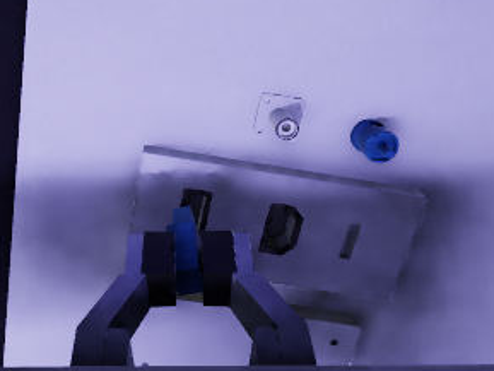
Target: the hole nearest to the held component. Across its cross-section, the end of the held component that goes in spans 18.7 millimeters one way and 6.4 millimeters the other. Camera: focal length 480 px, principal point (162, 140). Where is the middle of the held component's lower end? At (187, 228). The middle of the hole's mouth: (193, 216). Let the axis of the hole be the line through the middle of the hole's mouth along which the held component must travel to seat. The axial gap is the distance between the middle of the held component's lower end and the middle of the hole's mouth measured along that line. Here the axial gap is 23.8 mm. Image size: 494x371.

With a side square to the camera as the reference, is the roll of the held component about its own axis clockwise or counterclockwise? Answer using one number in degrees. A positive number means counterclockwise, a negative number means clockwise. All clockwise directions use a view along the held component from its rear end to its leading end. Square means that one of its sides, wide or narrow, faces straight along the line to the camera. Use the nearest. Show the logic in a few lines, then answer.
Across its leading end, its midline runs from (179, 230) to (196, 226)
Square to the camera, that would run from (178, 228) to (196, 228)
So it's rolled about 13° counterclockwise
Answer: 13
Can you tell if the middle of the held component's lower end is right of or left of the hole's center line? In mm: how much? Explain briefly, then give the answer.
Leading end at (187, 228), hole at (193, 216)
Gap along the axis ≈ 23.8 mm
Pushed straight in, it lands at (186, 198)
Its miss has a component of 5.9 px left
Scale that way ≈ 2.47 px/mm
Offset = 5.9 / 2.47 = 2.4 mm
Answer: Left, 2.4 mm
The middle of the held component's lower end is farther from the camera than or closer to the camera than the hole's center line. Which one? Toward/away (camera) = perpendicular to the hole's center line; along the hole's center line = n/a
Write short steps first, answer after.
Leading end at (187, 228), hole at (193, 216)
Gap along the axis ≈ 23.8 mm
Pushed straight in, it lands at (186, 198)
Its miss has a component of 18.2 px closer to the camera
Scale that way ≈ 2.21 px/mm
Offset = 18.2 / 2.21 = 8.2 mm
Answer: Closer
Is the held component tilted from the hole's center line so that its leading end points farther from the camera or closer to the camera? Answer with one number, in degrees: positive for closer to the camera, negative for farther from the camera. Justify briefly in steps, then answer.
If it were straight, the held component would be seen about 30° from end-on
It's seen about 37° from end-on
Its rear end leans 37 - 30 = 7° farther from the camera, so its leading end points closer to the camera
Answer: 7
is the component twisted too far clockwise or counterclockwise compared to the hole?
counterclockwise
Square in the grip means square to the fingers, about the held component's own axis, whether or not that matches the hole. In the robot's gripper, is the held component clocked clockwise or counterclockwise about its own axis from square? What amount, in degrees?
Counterclockwise, 13°
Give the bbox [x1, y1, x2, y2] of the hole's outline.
[180, 193, 206, 238]
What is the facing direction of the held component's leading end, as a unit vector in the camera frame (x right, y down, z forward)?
[0.04, -0.45, 0.89]
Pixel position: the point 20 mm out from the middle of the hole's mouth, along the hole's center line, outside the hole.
(195, 242)
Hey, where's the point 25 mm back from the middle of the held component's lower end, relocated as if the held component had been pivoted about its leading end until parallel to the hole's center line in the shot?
(189, 269)
